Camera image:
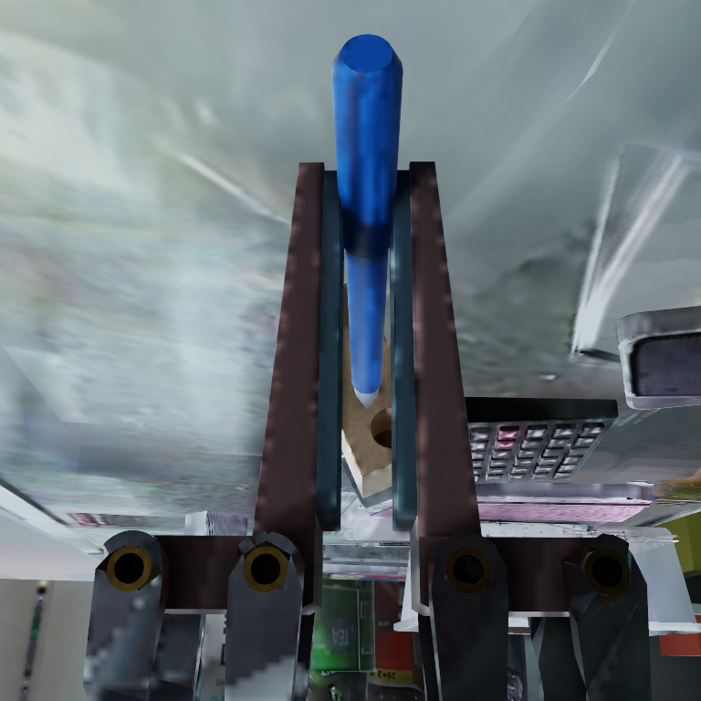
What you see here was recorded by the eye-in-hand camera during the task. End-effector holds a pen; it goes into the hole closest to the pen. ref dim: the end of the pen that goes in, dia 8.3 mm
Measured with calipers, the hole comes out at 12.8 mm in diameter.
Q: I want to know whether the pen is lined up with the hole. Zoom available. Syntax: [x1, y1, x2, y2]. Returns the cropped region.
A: [320, 350, 450, 480]
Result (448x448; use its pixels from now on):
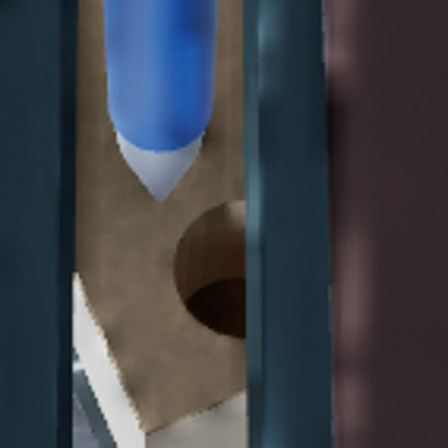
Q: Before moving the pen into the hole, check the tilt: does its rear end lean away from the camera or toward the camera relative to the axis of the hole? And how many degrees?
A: Away, 2°
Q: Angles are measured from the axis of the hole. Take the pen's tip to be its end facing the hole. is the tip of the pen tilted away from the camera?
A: no
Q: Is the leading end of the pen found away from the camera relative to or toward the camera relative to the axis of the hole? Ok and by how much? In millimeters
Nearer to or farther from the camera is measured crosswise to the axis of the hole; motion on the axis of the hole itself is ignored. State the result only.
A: Away, 4.5 mm
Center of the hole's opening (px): [245, 268]
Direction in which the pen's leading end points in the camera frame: [0.02, 0.41, 0.91]
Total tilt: 2°
